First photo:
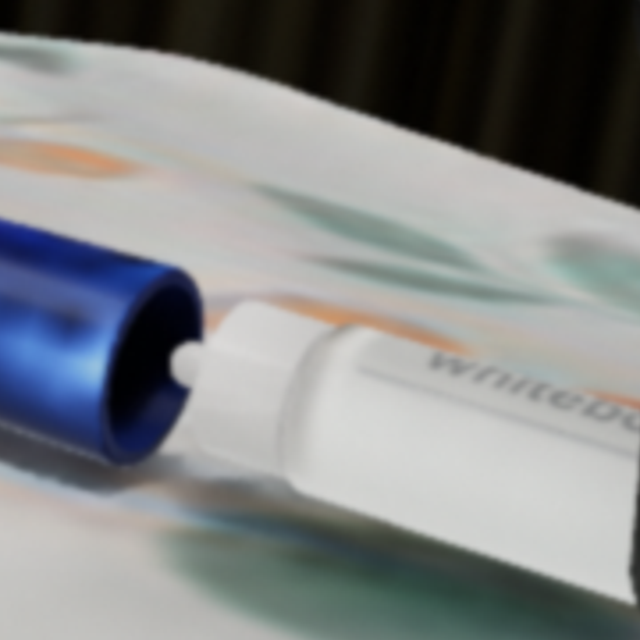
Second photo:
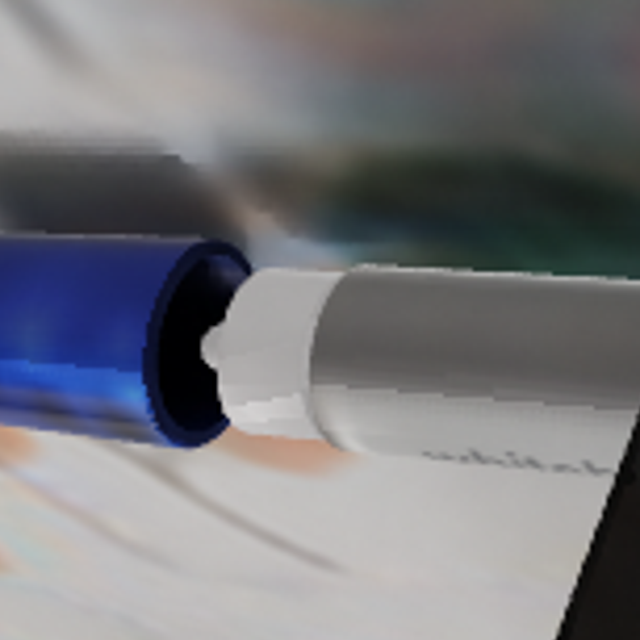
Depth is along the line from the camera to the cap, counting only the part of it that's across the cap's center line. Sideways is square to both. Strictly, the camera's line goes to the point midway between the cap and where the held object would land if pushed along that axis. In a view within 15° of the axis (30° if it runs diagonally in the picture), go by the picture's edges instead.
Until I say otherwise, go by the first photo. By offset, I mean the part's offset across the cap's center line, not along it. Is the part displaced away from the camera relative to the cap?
Yes
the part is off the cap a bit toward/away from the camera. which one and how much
away, 1.1 mm
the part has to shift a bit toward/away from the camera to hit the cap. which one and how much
toward, 1.1 mm
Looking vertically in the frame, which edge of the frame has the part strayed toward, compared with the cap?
The top edge
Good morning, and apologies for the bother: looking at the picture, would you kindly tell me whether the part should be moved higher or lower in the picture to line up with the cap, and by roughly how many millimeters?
Lower, by 1.3 mm
